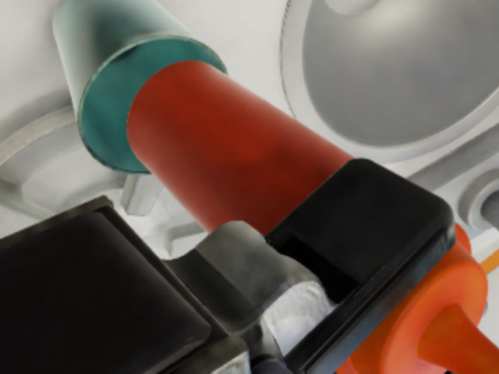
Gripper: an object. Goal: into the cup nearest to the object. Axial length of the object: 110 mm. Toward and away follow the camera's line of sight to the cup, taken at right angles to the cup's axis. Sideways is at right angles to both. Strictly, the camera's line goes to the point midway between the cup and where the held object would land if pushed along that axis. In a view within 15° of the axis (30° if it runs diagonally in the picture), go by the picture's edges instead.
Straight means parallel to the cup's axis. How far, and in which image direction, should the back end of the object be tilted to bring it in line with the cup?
11° to the left

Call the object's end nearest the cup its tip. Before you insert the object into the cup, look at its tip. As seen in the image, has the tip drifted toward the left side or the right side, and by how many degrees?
The left side, 11 degrees
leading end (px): [178, 114]
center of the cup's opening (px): [157, 108]
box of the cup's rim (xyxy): [81, 39, 227, 172]
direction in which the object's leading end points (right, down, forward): [-0.51, -0.31, 0.80]
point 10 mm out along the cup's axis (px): [168, 126]
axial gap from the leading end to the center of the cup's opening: 5.4 mm
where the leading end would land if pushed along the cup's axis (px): [172, 104]
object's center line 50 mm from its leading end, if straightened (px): [254, 230]
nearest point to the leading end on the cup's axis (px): [163, 118]
